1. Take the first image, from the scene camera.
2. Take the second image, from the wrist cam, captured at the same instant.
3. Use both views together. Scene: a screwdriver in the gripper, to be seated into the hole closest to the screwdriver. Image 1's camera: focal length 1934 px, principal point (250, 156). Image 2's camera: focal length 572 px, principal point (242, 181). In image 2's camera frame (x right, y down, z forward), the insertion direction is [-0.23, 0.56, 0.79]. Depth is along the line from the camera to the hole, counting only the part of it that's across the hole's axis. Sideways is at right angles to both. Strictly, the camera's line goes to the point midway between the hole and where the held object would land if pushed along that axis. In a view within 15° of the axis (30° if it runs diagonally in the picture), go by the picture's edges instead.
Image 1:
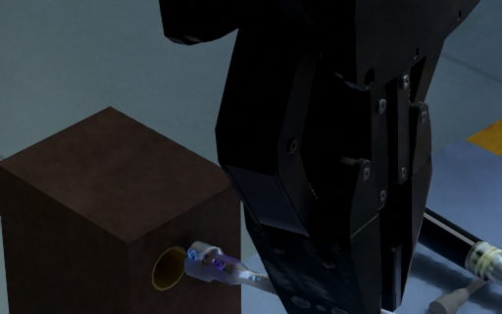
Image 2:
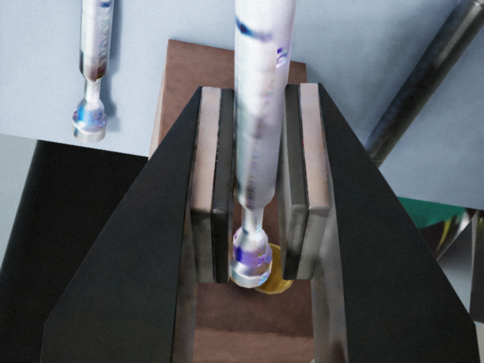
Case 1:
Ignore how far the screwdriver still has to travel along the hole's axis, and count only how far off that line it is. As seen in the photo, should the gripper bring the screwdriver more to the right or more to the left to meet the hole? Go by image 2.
It should bring it more to the right.
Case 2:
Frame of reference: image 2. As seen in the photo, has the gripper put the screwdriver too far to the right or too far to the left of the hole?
It has put it too far to the left.
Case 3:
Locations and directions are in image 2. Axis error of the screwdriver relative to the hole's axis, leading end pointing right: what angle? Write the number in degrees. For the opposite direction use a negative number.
10.4
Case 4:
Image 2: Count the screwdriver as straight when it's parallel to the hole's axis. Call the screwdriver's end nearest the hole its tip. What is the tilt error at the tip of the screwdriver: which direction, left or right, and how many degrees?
Right, 10.4°
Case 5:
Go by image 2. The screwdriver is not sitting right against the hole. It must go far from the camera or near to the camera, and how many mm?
Far from the camera, by 5 mm.
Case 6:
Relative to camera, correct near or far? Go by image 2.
Far
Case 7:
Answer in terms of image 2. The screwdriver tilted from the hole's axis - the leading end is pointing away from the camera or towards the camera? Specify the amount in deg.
7.7° away
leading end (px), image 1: (193, 258)
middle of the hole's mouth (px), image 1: (169, 268)
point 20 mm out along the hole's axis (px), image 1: (217, 297)
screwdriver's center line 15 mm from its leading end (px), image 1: (237, 273)
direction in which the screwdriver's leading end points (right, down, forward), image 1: [-0.85, -0.26, 0.46]
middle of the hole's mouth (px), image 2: (267, 267)
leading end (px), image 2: (249, 267)
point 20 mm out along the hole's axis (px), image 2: (292, 227)
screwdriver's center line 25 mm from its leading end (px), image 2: (251, 214)
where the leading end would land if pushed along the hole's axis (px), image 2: (244, 275)
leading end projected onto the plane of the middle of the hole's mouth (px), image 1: (184, 252)
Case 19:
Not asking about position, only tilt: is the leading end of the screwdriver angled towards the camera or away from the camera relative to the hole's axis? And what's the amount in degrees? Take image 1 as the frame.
7.5° towards
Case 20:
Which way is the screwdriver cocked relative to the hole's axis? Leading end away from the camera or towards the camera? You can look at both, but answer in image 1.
towards
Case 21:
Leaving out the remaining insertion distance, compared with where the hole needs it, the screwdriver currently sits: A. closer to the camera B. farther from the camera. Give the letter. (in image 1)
B
